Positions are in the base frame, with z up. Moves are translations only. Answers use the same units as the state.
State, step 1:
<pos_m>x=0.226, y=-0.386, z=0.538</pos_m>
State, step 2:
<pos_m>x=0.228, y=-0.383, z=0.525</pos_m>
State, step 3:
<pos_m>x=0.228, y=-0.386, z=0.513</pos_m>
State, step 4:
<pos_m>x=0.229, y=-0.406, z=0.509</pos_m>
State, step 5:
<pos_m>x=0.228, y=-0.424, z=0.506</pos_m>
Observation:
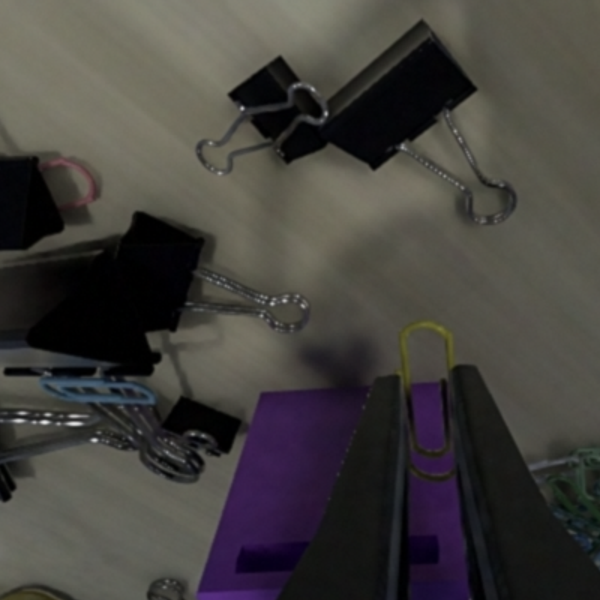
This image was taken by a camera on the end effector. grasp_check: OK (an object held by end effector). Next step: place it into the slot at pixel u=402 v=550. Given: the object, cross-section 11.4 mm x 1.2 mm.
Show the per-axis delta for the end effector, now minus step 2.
x=0.000, y=-0.041, z=-0.019
